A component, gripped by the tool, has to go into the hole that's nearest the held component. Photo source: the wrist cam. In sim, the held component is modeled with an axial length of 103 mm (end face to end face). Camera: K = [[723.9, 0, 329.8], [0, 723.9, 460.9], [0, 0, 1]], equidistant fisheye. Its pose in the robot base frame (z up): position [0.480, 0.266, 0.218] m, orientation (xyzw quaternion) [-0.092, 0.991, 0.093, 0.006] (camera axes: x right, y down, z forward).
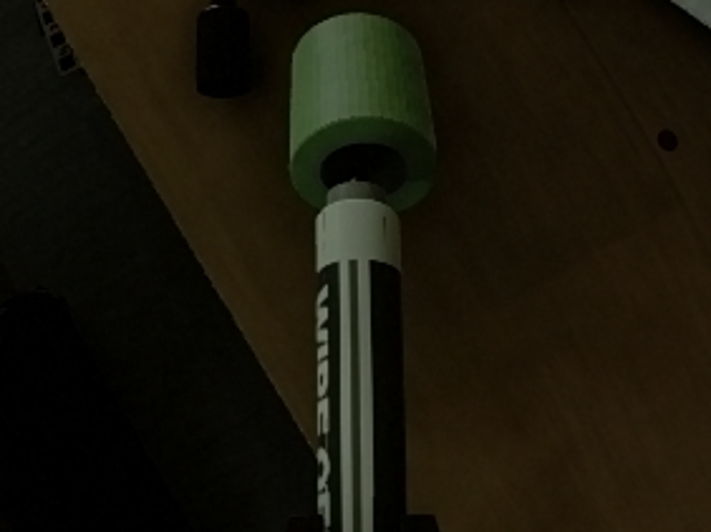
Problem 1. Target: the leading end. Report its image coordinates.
[356, 179]
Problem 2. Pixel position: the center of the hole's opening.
[364, 172]
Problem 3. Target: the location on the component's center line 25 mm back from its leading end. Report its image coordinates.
[358, 281]
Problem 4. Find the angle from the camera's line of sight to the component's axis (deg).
59°
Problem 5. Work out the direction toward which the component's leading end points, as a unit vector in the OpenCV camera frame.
[0.00, -0.99, 0.15]
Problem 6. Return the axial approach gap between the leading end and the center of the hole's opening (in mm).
5.6 mm
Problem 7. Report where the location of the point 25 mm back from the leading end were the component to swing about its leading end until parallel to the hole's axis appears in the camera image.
[361, 268]
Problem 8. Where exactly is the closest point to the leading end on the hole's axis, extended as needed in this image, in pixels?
[365, 189]
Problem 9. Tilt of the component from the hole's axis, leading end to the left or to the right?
right
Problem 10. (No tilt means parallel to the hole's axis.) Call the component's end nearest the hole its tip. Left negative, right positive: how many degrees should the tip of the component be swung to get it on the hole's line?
-2°
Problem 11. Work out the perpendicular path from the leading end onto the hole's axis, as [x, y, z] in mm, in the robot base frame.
[-2.3, 1.4, -3.1]
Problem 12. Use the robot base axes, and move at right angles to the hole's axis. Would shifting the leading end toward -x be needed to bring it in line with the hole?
yes
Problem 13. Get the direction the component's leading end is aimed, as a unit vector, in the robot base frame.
[0.19, -0.93, -0.32]
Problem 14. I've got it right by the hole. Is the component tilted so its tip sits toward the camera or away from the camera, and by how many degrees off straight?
Tip toward the camera, 13°
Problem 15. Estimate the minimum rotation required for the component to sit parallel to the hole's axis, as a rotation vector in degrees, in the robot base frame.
[12, 2, 1]
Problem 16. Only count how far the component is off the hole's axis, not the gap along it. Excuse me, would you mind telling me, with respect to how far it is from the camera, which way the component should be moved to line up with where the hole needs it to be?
Farther from the camera
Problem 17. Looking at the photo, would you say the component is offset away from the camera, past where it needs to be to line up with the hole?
No
